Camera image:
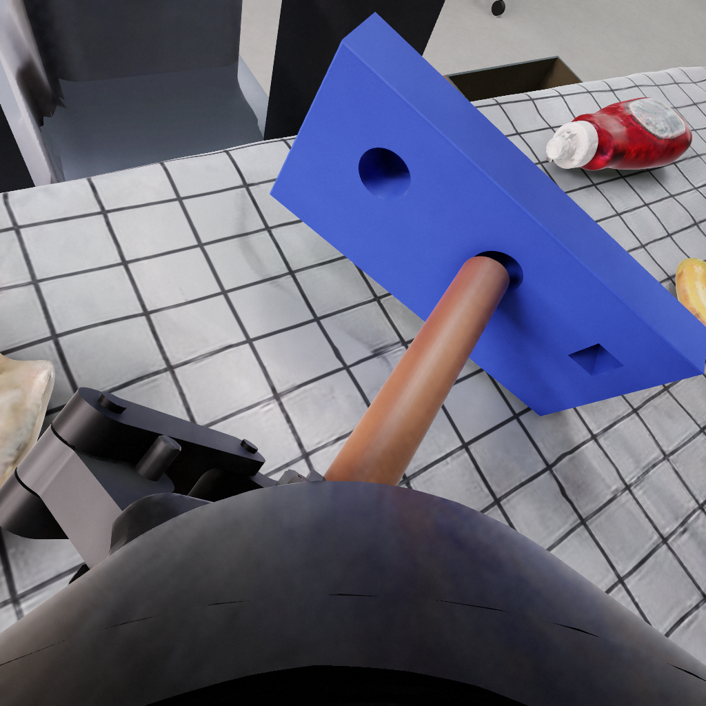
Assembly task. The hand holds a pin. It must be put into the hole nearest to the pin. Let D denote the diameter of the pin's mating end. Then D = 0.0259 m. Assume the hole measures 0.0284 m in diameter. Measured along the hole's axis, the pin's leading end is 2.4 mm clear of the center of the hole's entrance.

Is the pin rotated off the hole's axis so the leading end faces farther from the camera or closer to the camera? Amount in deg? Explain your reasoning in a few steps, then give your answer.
Leading end at (485, 275)
50 mm back along its center line: (446, 339)
If it were straight, that would be at (453, 344)
The difference has a component of 1.2 px closer to the camera
At about 1.29 px/mm, that's 1.2 / 1.29 = 0.9 mm
Its rear end leans asin(0.9 / 50) = 1° that way, so its leading end points farther from the camera
Final answer: 1° farther

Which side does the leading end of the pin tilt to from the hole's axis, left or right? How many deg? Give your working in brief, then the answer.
Leading end at (485, 275)
50 mm back along its center line: (446, 339)
If it were straight, that would be at (453, 344)
The difference has a component of 7.5 px left
At about 2.15 px/mm, that's 7.5 / 2.15 = 3.5 mm
Its rear end leans asin(3.5 / 50) = 4° that way, so its leading end points right
Final answer: 4° right

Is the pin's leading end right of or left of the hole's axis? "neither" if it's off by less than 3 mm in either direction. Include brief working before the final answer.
Leading end at (485, 275), hole at (495, 272)
Gap along the axis ≈ 2.4 mm
Pushed straight in, it lands at (487, 272)
Its miss has a component of 7.7 px left
Scale that way ≈ 1.94 px/mm
Offset = 7.7 / 1.94 = 4.0 mm
Final answer: left
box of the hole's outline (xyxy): [469, 250, 523, 293]
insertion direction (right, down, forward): [0.45, -0.73, 0.51]
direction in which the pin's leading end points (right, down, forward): [0.51, -0.69, 0.51]
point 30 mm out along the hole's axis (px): (477, 312)
